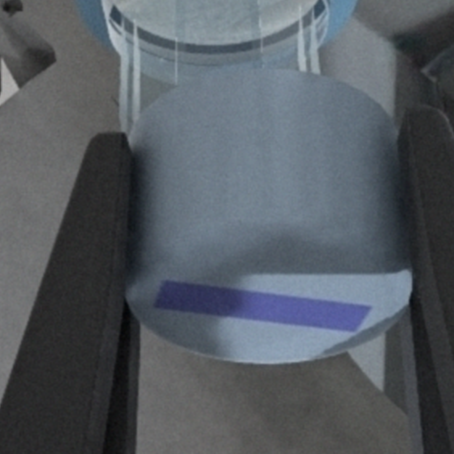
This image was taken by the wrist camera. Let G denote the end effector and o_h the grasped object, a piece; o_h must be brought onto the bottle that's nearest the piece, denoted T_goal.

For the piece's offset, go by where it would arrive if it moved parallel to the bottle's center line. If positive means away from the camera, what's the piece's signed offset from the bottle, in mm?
+0.7 mm

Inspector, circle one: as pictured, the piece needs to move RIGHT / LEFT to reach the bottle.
Left

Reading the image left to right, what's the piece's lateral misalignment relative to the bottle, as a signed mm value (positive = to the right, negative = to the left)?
+4.2 mm

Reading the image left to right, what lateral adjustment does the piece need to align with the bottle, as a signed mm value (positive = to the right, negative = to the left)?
-4.2 mm

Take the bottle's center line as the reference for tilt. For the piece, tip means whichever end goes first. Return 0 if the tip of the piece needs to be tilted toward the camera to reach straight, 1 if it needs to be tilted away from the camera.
0

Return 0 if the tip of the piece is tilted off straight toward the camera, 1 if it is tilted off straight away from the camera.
1
